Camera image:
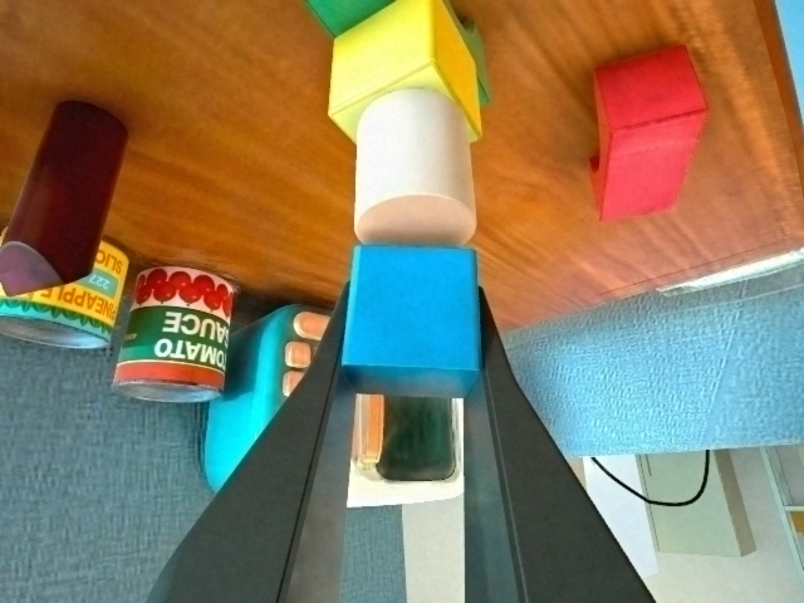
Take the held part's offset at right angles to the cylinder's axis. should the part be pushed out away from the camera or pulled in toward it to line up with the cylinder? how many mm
pulled in toward the camera, 14.6 mm

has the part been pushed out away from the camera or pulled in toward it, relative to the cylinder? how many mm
pushed out away from the camera, 14.6 mm

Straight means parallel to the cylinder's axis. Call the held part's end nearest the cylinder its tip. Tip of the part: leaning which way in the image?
Right

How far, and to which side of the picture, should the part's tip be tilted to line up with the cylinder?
3° to the left

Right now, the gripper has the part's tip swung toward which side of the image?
Right

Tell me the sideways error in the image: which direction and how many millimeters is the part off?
Left, 0.7 mm
